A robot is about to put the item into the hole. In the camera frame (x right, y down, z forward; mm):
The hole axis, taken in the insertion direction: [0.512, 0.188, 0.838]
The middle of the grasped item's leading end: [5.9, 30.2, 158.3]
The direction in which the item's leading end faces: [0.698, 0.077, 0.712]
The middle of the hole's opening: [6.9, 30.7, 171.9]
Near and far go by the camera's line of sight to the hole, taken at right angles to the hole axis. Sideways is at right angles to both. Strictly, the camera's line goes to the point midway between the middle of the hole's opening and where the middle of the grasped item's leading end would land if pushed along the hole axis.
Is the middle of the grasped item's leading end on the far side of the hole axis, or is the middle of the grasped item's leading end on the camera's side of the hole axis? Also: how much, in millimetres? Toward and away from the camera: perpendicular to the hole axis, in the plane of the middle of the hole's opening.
Camera's side, 6.1 mm
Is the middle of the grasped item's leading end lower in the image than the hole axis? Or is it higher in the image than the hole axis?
Lower
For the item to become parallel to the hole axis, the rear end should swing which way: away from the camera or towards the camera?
Towards
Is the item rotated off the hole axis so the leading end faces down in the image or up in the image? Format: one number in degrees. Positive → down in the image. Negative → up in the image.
-6
